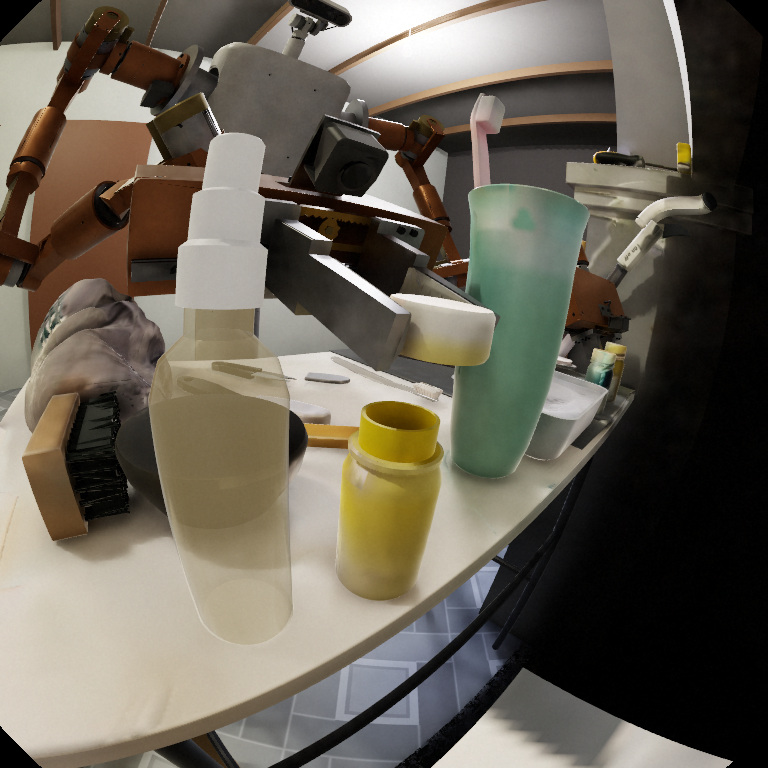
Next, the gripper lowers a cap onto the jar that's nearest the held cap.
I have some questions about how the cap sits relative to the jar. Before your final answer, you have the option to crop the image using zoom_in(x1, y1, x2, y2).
zoom_in(330, 280, 560, 510)
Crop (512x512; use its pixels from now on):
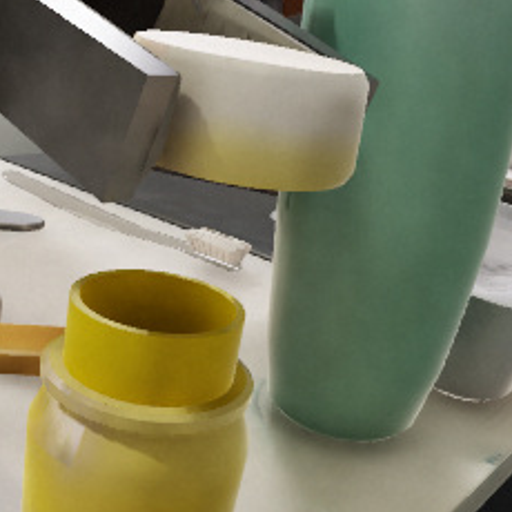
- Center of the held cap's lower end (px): (233, 155)
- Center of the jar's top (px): (158, 300)
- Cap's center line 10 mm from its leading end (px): (245, 80)
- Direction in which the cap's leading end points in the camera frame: [-0.13, 0.94, 0.33]
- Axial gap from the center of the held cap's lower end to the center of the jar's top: 23.7 mm
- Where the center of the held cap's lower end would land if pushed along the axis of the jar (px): (205, 323)
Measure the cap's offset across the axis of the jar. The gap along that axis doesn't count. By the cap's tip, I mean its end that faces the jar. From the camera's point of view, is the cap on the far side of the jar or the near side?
The near side
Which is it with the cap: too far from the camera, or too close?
Too close to the camera, 6.0 mm.
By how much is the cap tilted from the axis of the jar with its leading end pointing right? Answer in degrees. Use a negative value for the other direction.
-1
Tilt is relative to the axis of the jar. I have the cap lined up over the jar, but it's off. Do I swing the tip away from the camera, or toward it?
Toward the camera.
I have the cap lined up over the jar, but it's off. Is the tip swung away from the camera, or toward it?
Away from the camera.
